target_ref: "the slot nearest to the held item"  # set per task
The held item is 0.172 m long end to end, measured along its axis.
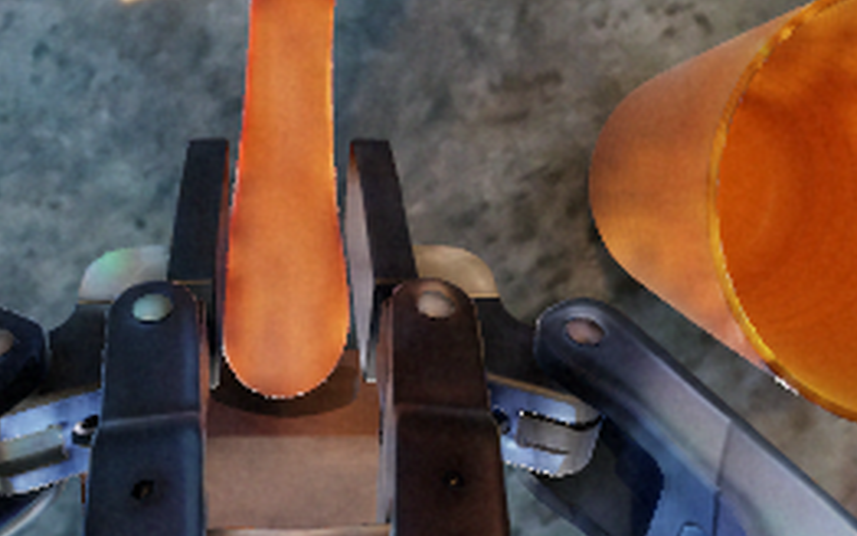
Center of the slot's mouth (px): (284, 390)
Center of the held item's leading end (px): (280, 386)
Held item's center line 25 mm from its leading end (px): (286, 284)
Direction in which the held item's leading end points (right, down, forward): [-0.09, 0.88, 0.46]
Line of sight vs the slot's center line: 43 degrees
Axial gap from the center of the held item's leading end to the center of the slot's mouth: 1 mm
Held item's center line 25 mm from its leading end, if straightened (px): (287, 289)
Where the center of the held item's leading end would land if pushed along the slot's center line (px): (280, 390)

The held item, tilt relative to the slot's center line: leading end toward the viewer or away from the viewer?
Toward

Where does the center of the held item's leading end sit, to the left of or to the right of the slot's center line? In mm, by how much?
1 mm left
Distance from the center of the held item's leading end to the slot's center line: 1 mm
